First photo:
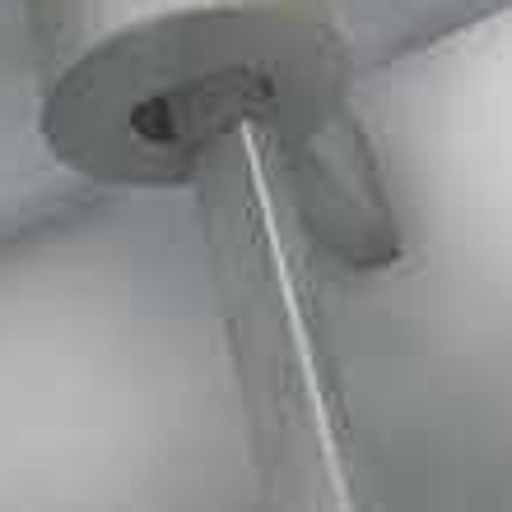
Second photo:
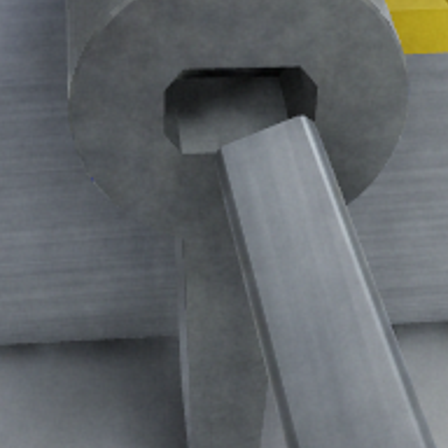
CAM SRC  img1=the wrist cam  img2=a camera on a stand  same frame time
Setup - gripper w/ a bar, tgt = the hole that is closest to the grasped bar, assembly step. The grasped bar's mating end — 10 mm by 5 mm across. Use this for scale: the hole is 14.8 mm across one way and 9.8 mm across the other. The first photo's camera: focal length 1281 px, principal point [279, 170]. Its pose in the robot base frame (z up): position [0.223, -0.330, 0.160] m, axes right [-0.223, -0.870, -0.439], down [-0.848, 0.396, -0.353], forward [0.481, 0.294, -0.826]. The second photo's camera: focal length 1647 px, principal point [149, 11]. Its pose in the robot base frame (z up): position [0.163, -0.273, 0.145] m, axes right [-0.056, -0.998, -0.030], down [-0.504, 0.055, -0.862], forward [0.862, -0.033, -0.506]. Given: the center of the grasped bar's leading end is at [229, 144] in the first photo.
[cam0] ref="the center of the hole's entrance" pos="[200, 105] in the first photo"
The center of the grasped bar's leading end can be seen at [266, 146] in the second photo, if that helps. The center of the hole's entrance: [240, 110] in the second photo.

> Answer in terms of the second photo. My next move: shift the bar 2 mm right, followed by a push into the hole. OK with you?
No. That move goes the wrong way. Swing the bar's tail end 3.0° left and 4.7° away from the camera, pivoting on its leading end. Turn it 22.1° clockwise, as seen from its tail end. Move the bar 2 mm left. Then push it straight in.
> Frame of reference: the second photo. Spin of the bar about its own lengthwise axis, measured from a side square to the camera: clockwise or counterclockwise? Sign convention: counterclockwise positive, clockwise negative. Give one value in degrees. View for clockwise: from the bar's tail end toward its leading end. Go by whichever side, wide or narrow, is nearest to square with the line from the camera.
5.4
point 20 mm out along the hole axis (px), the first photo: [241, 275]
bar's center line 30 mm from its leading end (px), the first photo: [295, 408]
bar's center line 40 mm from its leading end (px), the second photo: [352, 421]
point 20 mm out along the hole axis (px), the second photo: [264, 239]
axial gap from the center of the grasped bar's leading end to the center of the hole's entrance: 5 mm
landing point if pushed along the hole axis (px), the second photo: [260, 114]
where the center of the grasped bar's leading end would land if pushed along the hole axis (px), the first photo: [219, 100]
